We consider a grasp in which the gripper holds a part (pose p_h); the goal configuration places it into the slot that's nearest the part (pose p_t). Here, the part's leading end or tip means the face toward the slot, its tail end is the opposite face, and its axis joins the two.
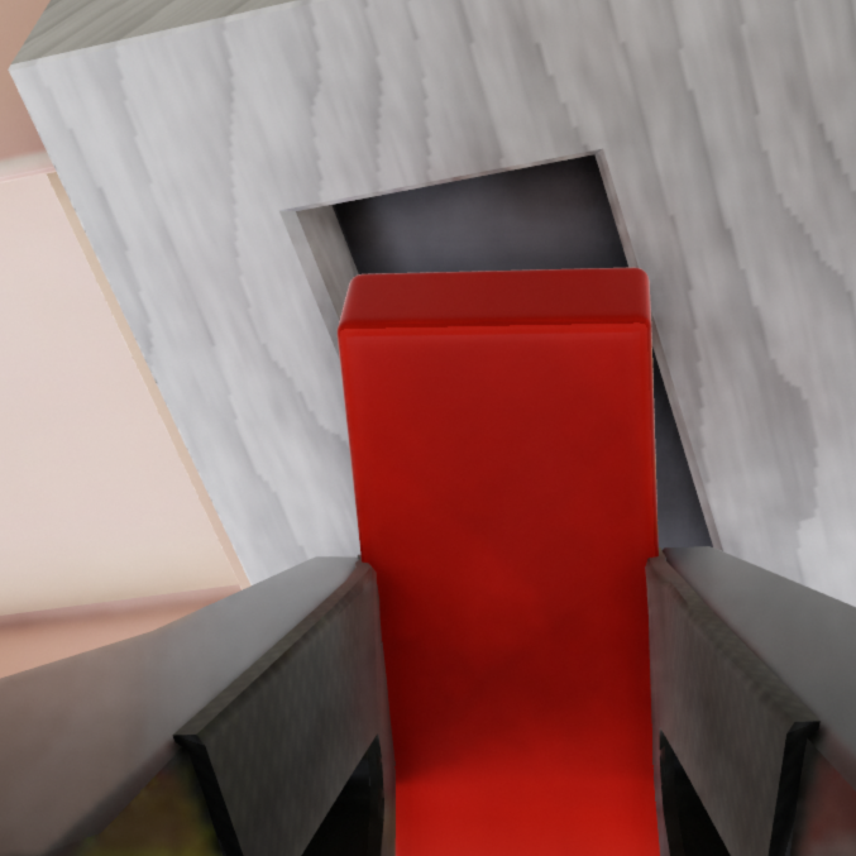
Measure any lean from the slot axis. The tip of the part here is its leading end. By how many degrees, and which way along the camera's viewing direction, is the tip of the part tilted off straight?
8° away from the camera
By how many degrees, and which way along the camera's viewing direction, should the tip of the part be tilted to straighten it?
8° toward the camera
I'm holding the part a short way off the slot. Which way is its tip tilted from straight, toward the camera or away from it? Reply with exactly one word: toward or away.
away
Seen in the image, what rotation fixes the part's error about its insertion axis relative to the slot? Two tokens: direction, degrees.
anticlockwise 12
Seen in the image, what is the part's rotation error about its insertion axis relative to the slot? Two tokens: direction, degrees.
clockwise 12
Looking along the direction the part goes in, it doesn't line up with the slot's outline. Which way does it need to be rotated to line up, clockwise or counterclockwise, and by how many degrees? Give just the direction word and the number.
counterclockwise 12
